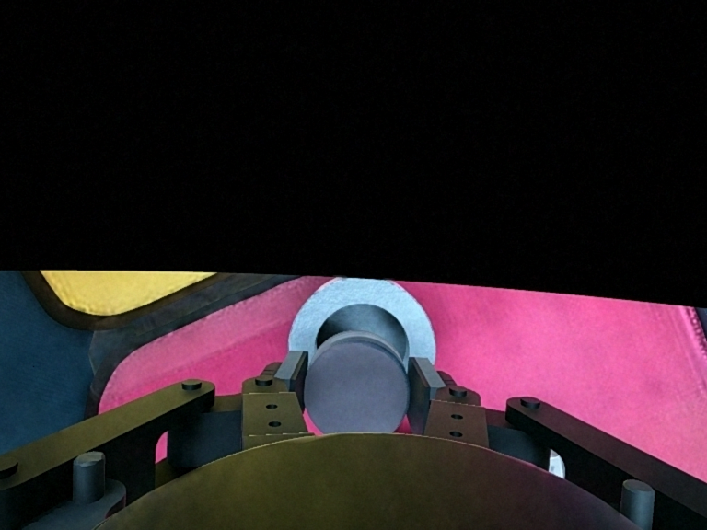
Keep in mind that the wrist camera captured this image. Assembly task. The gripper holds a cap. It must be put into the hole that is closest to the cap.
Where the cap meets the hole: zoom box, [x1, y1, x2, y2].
[260, 240, 520, 500]
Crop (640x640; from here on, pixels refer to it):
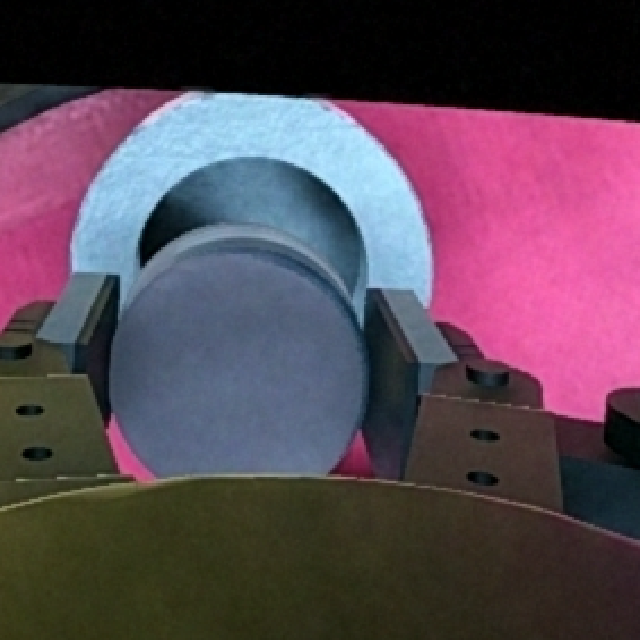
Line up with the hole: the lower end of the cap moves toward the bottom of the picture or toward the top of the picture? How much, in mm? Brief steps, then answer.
Leading end at [238, 340], hole at [250, 273]
Gap along the axis ≈ 11.1 mm
Pushed straight in, it lands at [238, 321]
Its miss has a component of 47.9 px toward the bottom of the picture
Scale that way ≈ 5.72 px/mm
Offset = 47.9 / 5.72 = 8.4 mm
=> up, 8.4 mm
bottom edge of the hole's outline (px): [250, 389]
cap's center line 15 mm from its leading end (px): [238, 370]
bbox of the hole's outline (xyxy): [133, 156, 368, 389]
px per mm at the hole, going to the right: 5.8
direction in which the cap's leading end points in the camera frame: [0.00, -0.05, 1.00]
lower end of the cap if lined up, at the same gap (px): [251, 289]
